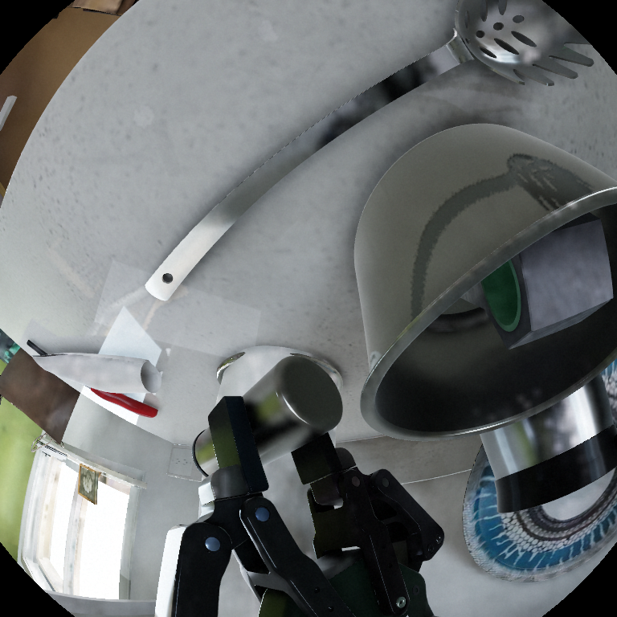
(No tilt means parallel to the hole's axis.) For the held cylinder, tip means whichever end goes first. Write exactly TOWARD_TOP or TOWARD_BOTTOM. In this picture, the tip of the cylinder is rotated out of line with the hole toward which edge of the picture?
TOWARD_TOP
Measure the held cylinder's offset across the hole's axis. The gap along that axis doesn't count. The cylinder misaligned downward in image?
Yes
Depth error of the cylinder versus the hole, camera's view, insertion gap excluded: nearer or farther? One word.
nearer
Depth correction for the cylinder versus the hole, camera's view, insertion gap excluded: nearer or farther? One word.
farther
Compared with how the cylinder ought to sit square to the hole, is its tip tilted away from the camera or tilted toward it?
Toward it
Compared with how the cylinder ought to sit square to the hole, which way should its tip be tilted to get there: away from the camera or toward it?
Away from the camera
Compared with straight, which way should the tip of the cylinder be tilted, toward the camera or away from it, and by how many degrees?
Away from the camera, 16°
